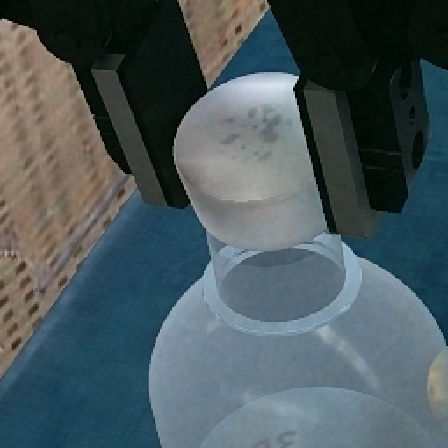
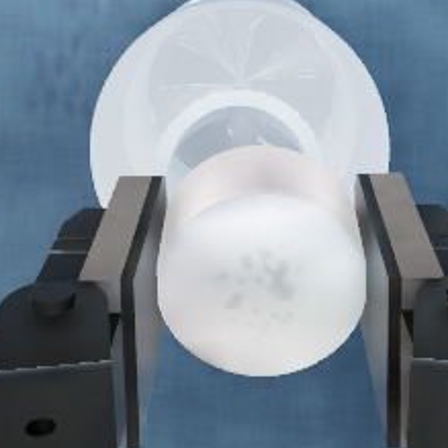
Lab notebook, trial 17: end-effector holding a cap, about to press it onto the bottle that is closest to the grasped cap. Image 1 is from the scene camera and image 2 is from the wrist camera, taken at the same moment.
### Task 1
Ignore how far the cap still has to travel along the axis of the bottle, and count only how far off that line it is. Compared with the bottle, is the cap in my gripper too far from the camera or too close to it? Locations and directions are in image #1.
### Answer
It's too close to the camera.

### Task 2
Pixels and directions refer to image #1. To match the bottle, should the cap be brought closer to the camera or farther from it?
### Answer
Farther

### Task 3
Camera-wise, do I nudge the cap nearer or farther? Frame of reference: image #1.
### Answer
farther

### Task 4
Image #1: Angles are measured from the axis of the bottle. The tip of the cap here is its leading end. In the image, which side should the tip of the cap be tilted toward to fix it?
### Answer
Left

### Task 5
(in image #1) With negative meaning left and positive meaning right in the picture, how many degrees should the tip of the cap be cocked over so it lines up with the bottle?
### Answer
-7.1°

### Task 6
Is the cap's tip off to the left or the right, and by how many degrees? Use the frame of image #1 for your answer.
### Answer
The right, 7.1°

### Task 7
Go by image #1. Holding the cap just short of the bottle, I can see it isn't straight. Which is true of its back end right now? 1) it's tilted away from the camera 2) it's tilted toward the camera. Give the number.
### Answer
2

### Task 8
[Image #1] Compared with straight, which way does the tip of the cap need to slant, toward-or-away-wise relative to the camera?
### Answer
Toward the camera

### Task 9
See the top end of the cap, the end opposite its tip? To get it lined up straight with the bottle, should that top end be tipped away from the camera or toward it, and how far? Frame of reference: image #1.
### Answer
Away from the camera, 13.3 degrees.

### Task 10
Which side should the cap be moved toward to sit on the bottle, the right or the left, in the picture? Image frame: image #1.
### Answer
left
